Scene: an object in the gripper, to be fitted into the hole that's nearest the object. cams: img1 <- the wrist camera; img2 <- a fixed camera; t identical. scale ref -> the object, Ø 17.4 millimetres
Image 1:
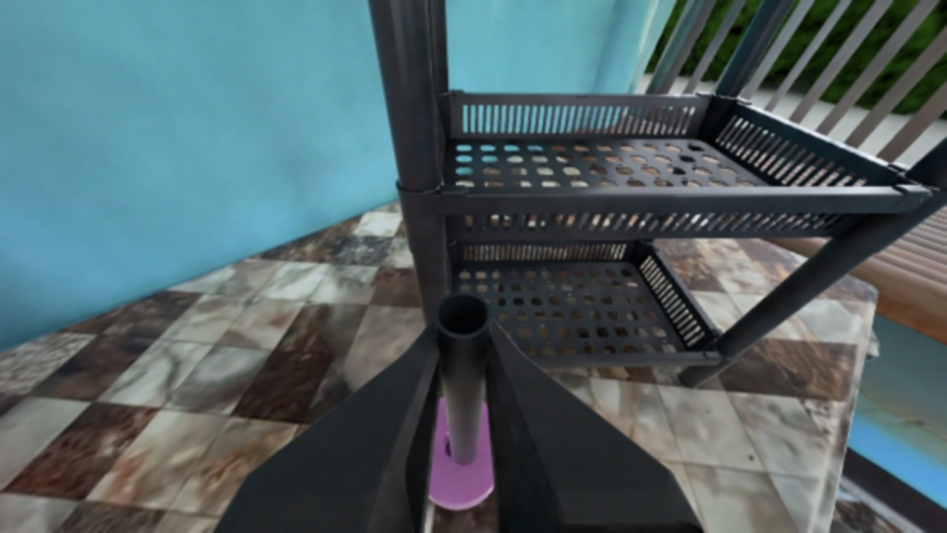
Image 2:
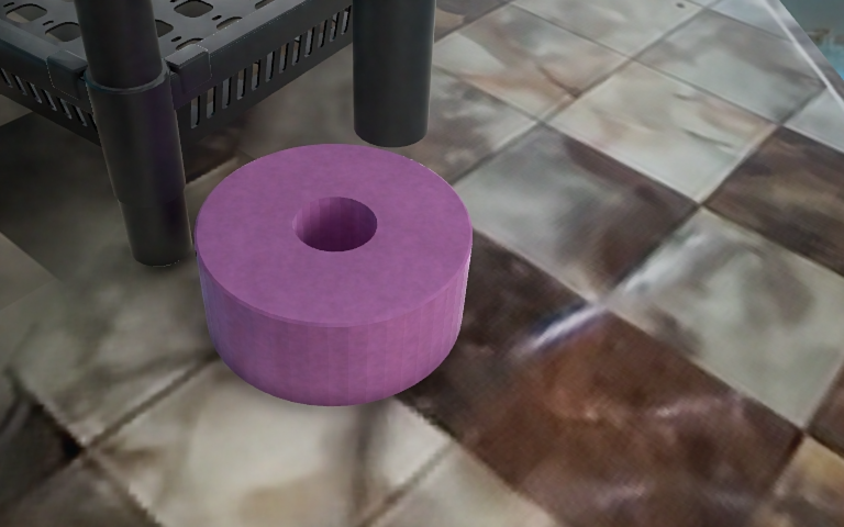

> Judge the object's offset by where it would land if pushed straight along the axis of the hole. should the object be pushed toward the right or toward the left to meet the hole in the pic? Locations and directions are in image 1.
toward the left
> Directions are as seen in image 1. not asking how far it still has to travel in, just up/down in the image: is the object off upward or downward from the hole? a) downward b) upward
a
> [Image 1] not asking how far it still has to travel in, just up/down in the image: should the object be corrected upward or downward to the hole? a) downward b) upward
b
